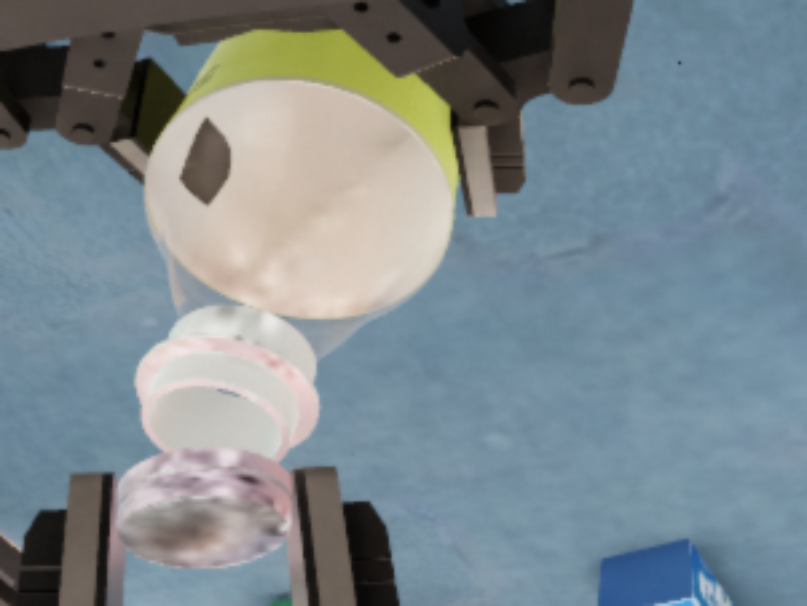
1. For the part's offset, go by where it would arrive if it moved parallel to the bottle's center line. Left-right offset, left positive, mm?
-1.0 mm
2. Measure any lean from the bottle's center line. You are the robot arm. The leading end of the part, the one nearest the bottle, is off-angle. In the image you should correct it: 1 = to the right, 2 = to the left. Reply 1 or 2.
1
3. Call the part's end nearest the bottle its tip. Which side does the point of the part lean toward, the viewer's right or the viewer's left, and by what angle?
The viewer's left, 15°
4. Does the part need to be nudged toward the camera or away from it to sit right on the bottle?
Toward it
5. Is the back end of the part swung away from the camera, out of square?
Yes
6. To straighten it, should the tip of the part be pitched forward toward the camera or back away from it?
The tip should be pitched back away from the camera.
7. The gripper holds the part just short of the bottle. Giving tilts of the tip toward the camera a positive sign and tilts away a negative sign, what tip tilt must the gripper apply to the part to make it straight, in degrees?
-3°
